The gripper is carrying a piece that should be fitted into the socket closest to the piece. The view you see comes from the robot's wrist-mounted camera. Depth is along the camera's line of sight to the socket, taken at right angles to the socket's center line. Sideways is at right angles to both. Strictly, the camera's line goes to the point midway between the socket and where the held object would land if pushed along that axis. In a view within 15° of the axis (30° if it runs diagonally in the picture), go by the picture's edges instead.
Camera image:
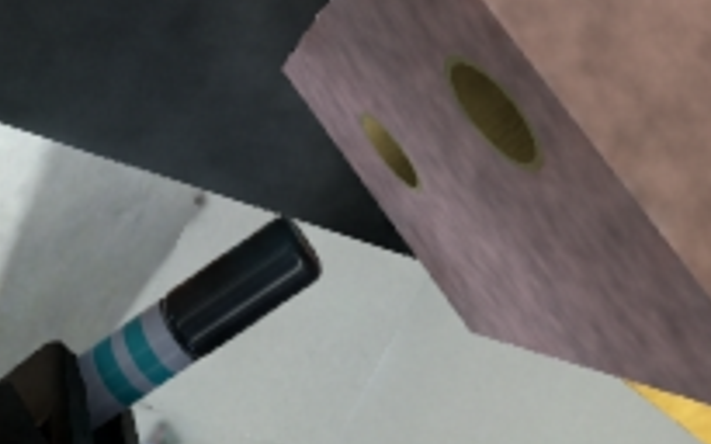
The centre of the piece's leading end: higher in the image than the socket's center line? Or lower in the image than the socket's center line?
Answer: lower
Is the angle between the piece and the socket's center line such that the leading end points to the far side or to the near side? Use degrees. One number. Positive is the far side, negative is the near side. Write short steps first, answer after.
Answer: If it were straight, the piece would be seen about 83° from end-on
It's seen about 99° from end-on
Its rear end leans 99 - 83 = 16° to the far side, so its leading end points to the near side
=> -16
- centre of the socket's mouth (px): [390, 152]
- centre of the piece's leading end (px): [305, 242]
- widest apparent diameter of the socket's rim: 85 px
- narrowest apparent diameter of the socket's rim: 20 px
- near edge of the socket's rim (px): [398, 145]
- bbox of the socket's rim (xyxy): [364, 117, 417, 187]
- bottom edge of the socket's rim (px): [416, 186]
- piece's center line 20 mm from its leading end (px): [208, 308]
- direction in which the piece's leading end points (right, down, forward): [0.82, -0.58, -0.06]
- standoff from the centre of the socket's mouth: 22.0 mm
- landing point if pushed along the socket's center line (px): [406, 166]
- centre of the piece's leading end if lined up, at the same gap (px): [291, 226]
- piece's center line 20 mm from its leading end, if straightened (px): [207, 315]
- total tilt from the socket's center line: 16 degrees
